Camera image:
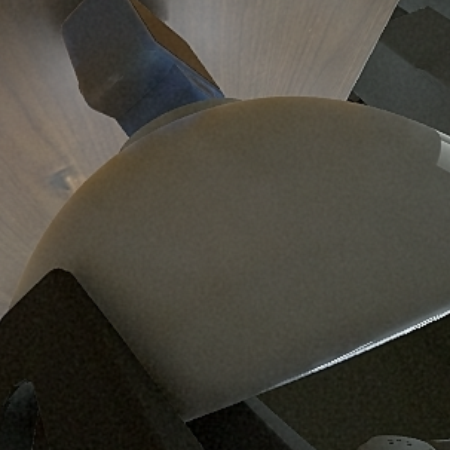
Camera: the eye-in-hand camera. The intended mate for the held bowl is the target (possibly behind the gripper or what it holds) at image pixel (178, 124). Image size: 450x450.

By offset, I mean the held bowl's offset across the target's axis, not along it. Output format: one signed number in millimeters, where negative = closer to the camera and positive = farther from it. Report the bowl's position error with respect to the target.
1.8

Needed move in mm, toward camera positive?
1.8 mm

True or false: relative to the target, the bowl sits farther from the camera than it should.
True

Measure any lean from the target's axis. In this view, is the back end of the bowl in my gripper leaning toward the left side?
Yes

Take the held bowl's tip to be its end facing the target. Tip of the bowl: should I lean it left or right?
Left.

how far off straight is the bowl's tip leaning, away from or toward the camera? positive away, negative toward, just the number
-4°

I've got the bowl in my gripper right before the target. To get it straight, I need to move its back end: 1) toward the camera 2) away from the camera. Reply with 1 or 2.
1
